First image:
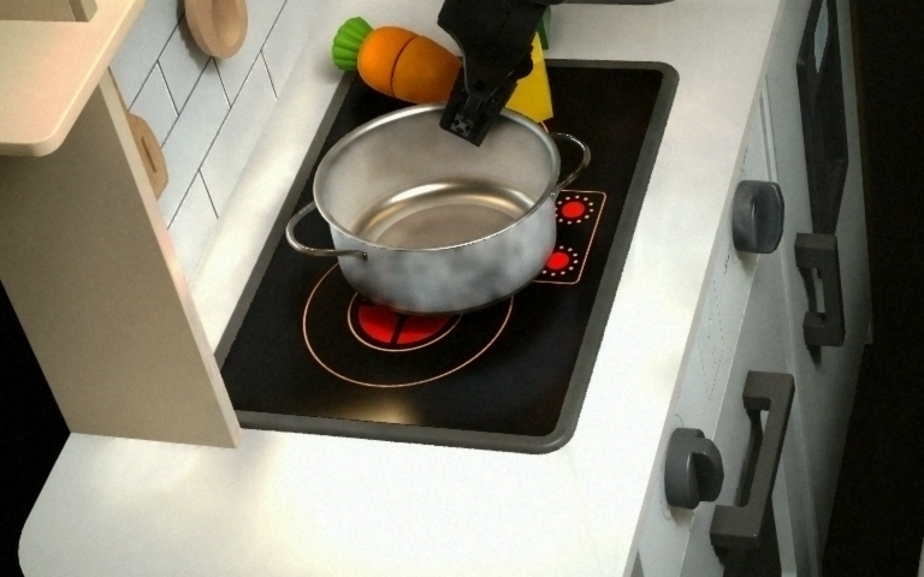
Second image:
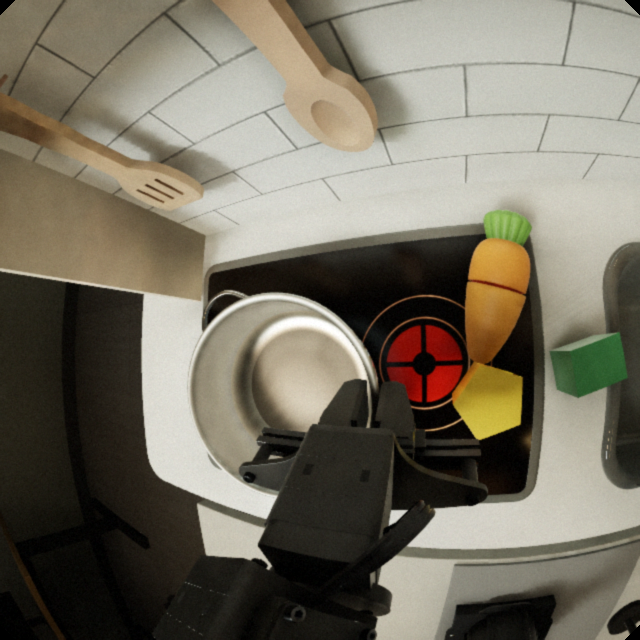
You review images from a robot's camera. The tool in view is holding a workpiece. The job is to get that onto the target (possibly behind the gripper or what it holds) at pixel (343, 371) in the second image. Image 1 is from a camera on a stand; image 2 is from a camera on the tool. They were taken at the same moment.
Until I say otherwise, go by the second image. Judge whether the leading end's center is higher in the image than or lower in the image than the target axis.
Lower

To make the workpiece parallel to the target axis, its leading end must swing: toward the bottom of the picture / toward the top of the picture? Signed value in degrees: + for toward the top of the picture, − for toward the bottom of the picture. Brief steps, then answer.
Leading end at (302, 388)
50 mm back along its center line: (270, 401)
If it were straight, that would be at (262, 397)
The difference has a component of 5.6 px toward the bottom of the picture
At about 1.75 px/mm, that's 5.6 / 1.75 = 3.2 mm
Its tail end leans asin(3.2 / 50) = 4° that way, so its leading end points toward the top of the picture
So: -4

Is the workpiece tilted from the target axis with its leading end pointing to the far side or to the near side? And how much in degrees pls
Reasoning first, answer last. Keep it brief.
If it were straight, the workpiece would be seen about 28° from end-on
It's seen about 23° from end-on
Its tail end leans 28 - 23 = 5° to the near side, so its leading end points to the far side
So: 5° to the far side

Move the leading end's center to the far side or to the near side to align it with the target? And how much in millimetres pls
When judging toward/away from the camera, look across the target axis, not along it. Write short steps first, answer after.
The second image: leading end at (302, 388), target at (343, 371)
The first image: leading end at (449, 254), target at (446, 229)
Let g be the gap along the axis, d the offset away from the second image's camera, and s the offset downward in the second image
s ≈ 5.0 mm
In the second image it looks 31.0 mm out along the axis: 0.34 g + 0.94 d - 0.03 s = 31.0
In the first image it looks -12.5 mm out along the axis: 0.74 g - 0.66 d - 0.16 s = -12.5
Solving: g = 10.4 mm, d = 29.4 mm
So: 29.4 mm to the near side

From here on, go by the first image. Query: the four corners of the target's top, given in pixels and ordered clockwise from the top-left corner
(360, 60), (666, 69), (553, 437), (202, 407)

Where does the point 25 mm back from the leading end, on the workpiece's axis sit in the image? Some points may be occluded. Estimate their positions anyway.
(443, 215)

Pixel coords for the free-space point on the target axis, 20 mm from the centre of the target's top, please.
(439, 201)

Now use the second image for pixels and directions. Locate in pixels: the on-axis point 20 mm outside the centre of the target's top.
(333, 373)

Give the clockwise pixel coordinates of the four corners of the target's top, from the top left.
(208, 273), (519, 230), (525, 493), (212, 461)

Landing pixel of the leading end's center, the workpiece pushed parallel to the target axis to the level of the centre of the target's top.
(308, 386)

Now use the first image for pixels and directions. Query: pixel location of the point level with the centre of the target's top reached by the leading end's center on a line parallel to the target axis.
(453, 268)

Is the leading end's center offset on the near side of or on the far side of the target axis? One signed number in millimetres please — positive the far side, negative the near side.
-29.8
